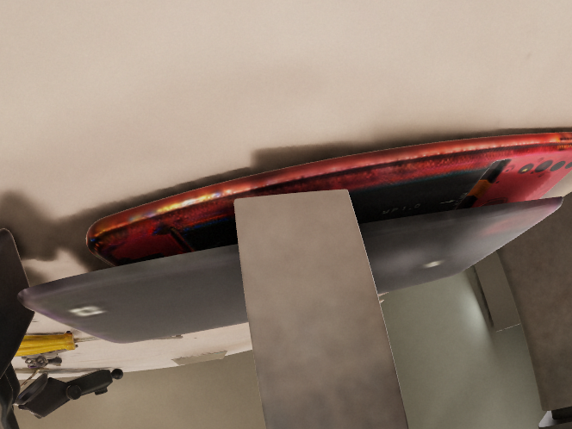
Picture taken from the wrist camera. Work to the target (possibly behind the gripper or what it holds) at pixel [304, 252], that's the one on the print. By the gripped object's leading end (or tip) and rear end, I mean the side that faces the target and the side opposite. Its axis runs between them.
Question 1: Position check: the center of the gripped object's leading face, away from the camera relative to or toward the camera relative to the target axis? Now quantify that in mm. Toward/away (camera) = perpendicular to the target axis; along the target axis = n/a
away, 3.1 mm
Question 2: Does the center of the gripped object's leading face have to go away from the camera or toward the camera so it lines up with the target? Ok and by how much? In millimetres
toward, 3.1 mm
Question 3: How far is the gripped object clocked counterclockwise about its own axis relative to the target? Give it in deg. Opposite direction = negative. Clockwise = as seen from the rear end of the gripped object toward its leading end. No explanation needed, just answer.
-7.5
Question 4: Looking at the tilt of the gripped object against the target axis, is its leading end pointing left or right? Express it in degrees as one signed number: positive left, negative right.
-0.4
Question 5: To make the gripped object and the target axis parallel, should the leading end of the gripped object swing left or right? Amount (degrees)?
left, 0.4°
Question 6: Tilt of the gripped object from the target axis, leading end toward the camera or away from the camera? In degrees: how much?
0.0°
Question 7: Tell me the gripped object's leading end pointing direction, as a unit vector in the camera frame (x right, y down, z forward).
[-0.23, -0.92, 0.31]
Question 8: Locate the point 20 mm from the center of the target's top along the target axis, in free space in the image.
(319, 312)
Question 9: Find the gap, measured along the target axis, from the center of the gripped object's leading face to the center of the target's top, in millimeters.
9.6 mm
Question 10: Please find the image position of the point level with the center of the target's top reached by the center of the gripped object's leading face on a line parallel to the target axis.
(306, 255)
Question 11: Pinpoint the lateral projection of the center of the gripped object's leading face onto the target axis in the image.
(311, 280)
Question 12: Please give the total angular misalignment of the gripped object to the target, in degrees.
0.4°
